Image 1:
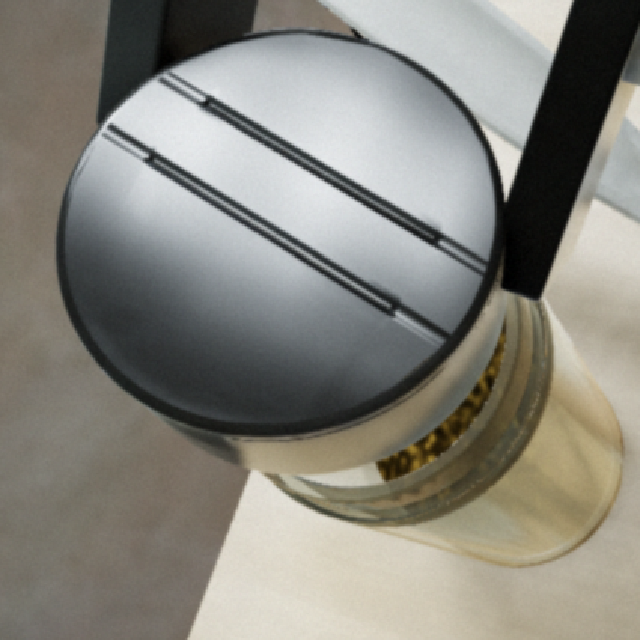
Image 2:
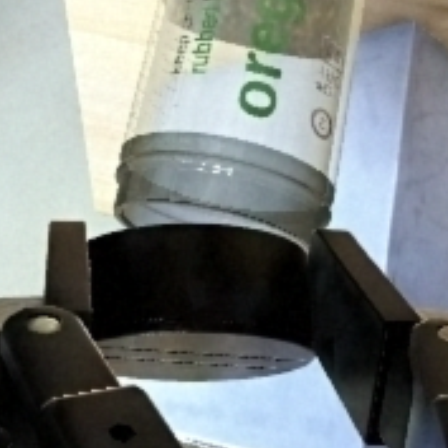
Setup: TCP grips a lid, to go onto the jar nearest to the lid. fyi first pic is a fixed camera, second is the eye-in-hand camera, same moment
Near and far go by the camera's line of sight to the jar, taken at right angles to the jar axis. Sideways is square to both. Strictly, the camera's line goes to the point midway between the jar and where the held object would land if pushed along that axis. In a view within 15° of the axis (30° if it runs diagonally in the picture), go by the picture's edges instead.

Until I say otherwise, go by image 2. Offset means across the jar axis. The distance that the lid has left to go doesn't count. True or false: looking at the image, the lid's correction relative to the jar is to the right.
True
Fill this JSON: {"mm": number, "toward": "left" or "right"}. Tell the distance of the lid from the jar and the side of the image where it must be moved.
{"mm": 4, "toward": "right"}
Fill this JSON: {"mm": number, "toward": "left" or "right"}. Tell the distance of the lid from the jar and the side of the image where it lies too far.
{"mm": 4, "toward": "left"}
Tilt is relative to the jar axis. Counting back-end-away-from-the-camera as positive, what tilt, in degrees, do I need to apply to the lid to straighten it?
5 degrees
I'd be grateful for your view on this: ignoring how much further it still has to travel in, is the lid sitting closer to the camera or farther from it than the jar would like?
closer
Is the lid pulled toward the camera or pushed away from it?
pulled
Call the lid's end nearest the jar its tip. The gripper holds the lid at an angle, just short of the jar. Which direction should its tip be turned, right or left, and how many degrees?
Right, 13 degrees
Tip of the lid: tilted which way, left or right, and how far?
13° to the left
